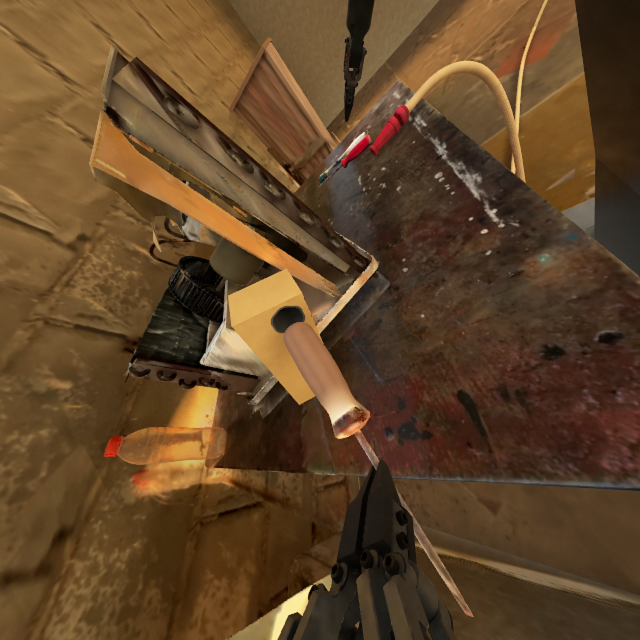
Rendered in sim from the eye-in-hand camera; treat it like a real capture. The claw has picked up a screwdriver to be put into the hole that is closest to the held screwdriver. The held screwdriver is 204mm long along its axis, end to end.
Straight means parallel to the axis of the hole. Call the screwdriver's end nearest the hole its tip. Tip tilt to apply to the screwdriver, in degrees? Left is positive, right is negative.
-6°

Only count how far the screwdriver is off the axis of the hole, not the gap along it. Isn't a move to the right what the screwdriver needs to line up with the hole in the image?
No

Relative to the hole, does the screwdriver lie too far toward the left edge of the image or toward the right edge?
It lies too far toward the right edge.

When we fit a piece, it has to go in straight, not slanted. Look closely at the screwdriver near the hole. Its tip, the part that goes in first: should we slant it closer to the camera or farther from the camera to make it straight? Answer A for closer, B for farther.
B

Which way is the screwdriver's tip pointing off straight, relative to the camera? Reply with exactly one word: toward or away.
toward

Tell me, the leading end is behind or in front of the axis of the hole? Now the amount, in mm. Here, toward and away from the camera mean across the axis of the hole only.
in front, 0.7 mm
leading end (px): (294,328)
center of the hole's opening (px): (288,319)
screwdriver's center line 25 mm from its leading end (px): (306,348)
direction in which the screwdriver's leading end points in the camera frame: [-0.52, -0.72, 0.47]
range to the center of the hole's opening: 21.7 cm
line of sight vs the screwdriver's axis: 60°
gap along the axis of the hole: 16.4 mm
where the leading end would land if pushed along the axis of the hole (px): (289,318)
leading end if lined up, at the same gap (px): (292,329)
